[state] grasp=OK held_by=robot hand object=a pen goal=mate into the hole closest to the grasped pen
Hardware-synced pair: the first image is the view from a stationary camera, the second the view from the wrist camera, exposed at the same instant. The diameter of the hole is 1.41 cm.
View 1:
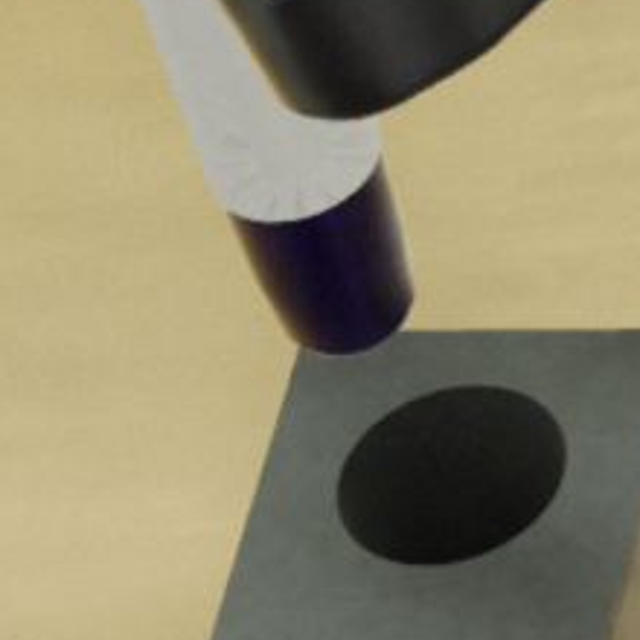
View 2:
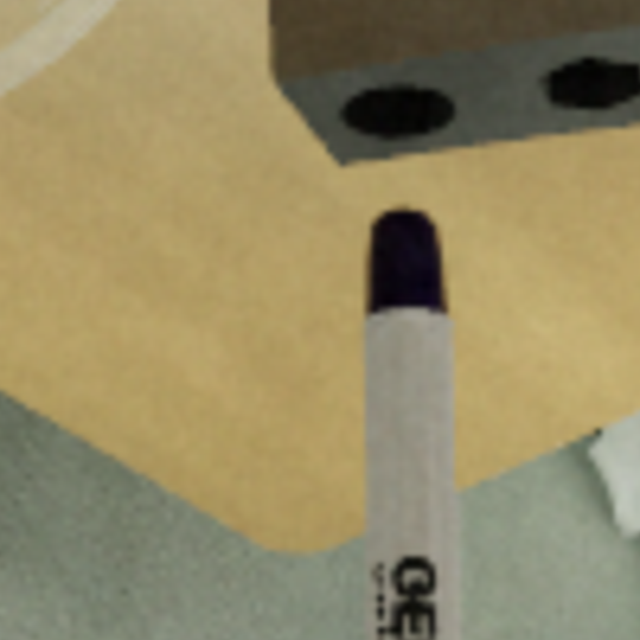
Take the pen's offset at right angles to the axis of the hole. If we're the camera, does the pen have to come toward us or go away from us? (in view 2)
toward us
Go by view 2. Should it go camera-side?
Yes.
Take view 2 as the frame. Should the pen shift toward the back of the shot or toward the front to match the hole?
Toward the front
